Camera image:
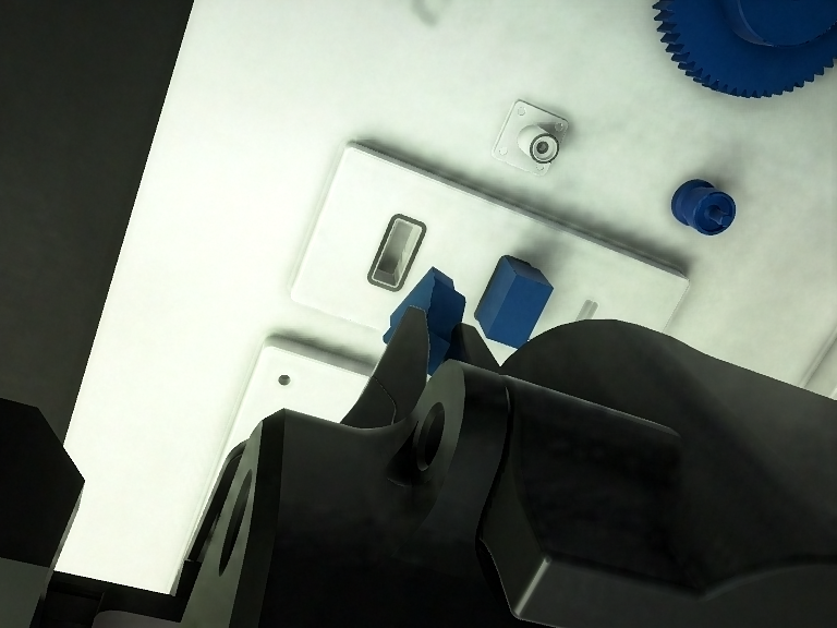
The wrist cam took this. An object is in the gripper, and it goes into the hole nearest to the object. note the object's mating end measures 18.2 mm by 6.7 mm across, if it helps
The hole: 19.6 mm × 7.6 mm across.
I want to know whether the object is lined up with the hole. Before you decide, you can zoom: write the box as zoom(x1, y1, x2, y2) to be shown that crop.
zoom(350, 190, 530, 370)
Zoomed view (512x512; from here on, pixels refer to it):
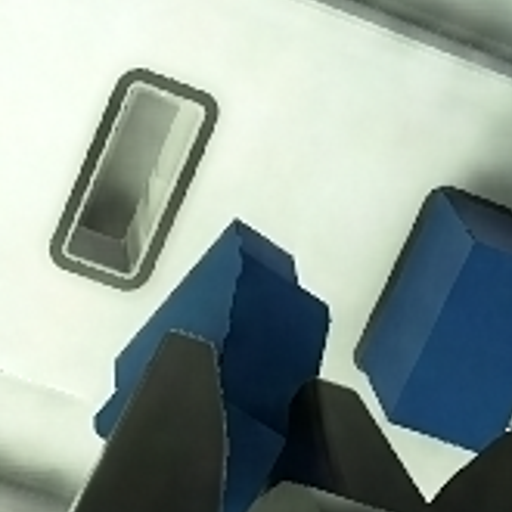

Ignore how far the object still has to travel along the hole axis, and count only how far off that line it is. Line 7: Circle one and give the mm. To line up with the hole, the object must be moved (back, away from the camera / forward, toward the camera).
Forward, toward the camera, 2.0 mm
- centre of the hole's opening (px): [133, 182]
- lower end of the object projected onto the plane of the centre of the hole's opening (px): [165, 191]
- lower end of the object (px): [202, 309]
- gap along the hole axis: 33.6 mm
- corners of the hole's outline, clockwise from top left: [135, 84], [202, 109], [131, 276], [65, 252]

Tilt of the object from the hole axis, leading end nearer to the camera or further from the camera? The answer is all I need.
nearer

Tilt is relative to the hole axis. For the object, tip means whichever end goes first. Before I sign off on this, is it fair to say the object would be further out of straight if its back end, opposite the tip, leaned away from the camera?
Yes

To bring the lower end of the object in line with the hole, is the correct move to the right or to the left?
left

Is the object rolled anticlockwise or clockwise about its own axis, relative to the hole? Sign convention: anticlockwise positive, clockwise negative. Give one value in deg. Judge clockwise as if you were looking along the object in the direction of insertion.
-14.3

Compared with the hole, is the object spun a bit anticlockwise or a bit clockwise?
clockwise

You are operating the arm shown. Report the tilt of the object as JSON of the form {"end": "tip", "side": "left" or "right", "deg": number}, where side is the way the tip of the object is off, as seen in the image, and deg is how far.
{"end": "tip", "side": "right", "deg": 4.7}

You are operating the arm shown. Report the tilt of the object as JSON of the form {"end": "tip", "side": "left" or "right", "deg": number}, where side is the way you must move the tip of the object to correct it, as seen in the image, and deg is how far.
{"end": "tip", "side": "left", "deg": 4.7}
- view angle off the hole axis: 18.9 degrees
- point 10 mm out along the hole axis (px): [142, 213]
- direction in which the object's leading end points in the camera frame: [-0.06, -0.50, 0.87]

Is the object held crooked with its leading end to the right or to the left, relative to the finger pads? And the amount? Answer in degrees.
0.7 degrees right
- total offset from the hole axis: 3.6 mm
